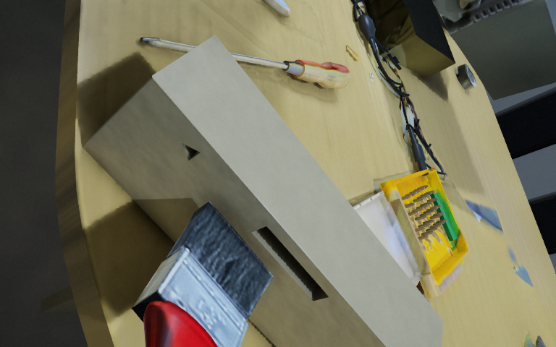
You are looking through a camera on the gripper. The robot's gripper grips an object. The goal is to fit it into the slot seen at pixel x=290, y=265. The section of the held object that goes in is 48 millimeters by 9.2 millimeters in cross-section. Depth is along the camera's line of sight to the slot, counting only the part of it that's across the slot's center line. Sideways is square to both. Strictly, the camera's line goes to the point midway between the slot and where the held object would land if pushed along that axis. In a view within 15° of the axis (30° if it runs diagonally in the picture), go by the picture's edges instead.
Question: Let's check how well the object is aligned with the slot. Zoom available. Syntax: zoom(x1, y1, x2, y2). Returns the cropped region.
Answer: zoom(60, 10, 390, 340)
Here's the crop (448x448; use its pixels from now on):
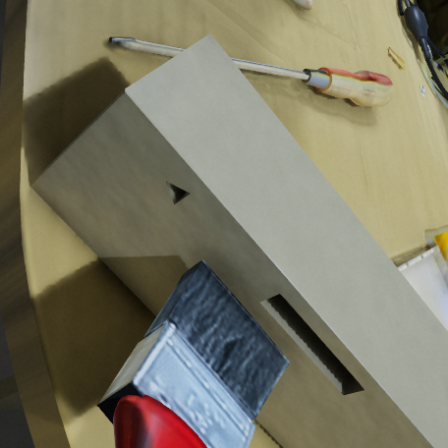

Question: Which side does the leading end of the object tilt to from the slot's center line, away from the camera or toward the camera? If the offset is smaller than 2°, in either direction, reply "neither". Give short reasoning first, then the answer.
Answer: If it were straight, the object would be seen about 52° from end-on
It's seen about 29° from end-on
Its tail end leans 52 - 29 = 23° toward the camera, so its leading end points away from the camera
So: away

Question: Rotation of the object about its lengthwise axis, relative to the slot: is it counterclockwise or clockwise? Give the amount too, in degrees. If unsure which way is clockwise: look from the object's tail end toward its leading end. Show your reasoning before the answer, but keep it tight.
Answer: Across its leading end, its midline runs from (193, 265) to (280, 368)
Matched to the slot, that would run from (195, 264) to (278, 369)
So it's rolled about 2° counterclockwise
So: counterclockwise, 2°

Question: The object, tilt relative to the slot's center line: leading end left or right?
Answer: left

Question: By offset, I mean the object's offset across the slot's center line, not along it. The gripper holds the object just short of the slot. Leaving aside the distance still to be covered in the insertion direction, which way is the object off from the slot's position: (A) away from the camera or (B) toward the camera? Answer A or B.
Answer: B
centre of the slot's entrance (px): (313, 346)
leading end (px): (237, 317)
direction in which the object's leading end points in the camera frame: [0.13, -0.29, 0.95]
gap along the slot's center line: 7.6 mm
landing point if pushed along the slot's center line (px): (247, 303)
